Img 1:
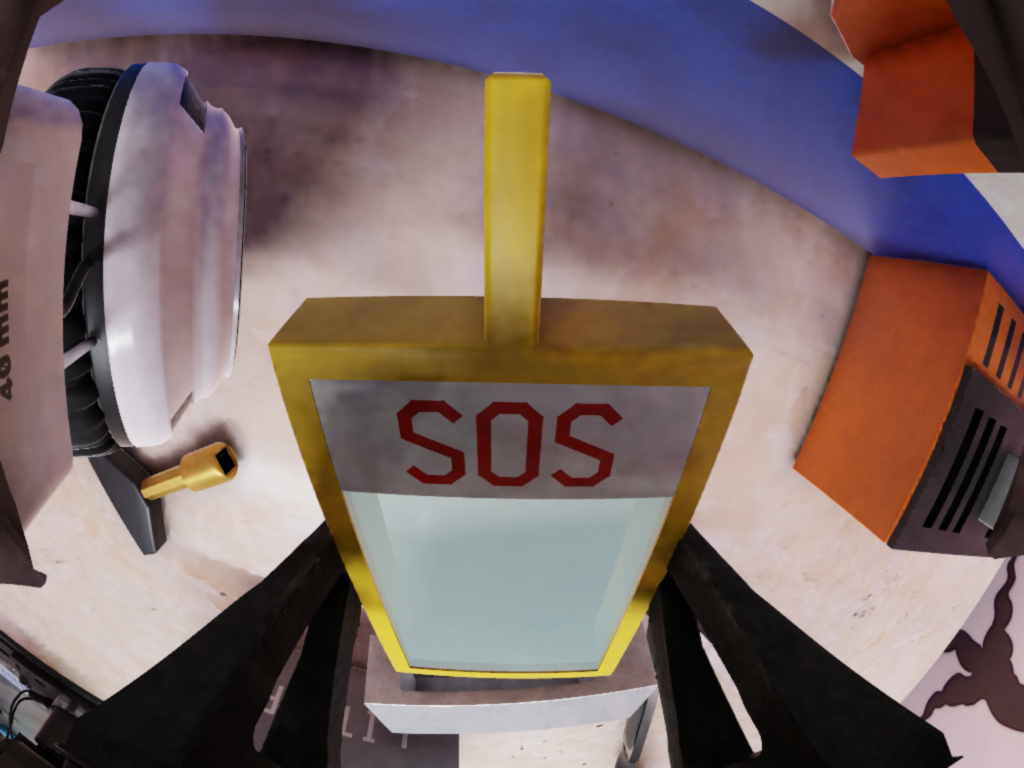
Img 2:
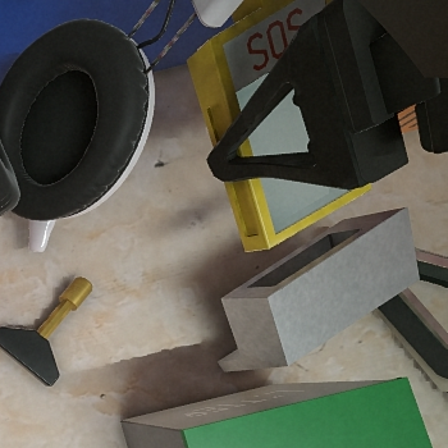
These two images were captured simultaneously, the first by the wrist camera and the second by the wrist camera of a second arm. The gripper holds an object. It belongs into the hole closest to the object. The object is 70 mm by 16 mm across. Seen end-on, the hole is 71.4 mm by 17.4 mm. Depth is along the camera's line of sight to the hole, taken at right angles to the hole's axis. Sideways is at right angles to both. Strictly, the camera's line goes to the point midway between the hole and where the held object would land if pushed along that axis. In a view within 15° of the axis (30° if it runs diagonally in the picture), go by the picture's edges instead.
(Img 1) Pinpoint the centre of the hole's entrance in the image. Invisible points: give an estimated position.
[496, 669]

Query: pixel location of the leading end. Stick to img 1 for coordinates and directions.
[503, 657]

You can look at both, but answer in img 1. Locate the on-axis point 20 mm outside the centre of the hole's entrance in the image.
[495, 649]

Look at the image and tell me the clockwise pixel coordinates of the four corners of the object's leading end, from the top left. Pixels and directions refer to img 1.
[400, 630], [607, 633], [612, 676], [394, 672]

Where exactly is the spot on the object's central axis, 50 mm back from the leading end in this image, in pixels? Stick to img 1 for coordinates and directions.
[505, 581]

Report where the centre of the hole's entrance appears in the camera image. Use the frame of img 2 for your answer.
[303, 258]

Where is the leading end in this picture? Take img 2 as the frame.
[305, 222]

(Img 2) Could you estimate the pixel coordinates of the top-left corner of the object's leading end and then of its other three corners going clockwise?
[243, 252], [339, 196], [373, 188], [269, 249]

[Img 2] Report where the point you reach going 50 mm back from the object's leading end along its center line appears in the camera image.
[285, 143]

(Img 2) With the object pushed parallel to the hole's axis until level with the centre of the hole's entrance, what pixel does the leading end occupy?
[314, 255]

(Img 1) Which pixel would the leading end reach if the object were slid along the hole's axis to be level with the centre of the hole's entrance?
[504, 678]

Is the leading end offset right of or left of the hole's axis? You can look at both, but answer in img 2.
Right

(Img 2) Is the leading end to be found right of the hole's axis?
Yes

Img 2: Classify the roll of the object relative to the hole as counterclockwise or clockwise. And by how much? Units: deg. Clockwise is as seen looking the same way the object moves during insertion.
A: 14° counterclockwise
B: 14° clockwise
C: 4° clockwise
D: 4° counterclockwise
C

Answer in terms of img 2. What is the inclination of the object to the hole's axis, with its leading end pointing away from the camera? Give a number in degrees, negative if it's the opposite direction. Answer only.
-1

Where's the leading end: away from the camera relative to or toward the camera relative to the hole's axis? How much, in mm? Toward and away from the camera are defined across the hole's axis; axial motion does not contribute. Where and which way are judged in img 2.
0 mm

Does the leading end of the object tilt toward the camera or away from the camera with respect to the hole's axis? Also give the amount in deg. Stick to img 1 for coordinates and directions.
Toward, 1°
